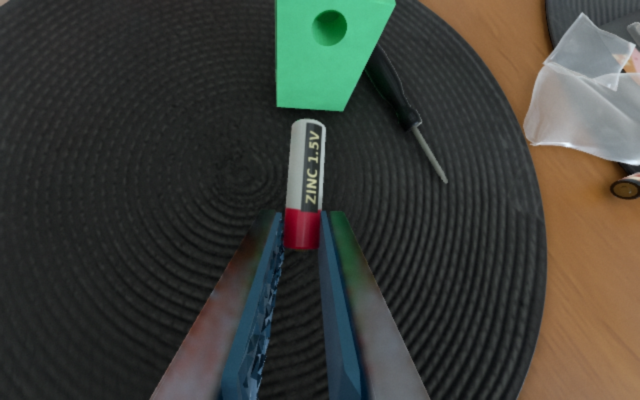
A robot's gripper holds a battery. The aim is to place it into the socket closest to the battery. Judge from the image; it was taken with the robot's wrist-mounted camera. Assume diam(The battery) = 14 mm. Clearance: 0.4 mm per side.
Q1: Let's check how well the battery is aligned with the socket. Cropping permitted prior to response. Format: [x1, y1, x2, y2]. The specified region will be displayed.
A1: [100, 0, 450, 350]
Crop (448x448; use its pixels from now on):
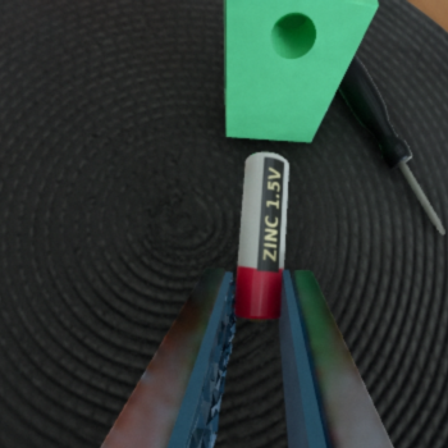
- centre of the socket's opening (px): [293, 37]
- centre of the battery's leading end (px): [267, 161]
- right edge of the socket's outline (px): [316, 35]
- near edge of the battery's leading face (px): [264, 149]
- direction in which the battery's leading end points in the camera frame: [0.05, -0.99, 0.16]
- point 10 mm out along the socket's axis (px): [295, 63]
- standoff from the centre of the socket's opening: 38.1 mm
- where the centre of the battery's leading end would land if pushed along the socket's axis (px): [261, 63]

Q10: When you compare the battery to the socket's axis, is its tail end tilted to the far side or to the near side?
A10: far side

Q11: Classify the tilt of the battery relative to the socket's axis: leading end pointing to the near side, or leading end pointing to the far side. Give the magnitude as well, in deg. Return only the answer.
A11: near side, 2 deg

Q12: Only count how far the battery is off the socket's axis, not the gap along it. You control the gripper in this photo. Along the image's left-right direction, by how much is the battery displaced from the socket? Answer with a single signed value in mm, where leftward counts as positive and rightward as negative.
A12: +11.2 mm

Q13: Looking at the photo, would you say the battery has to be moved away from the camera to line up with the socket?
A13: No

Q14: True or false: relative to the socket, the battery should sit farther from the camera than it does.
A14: False
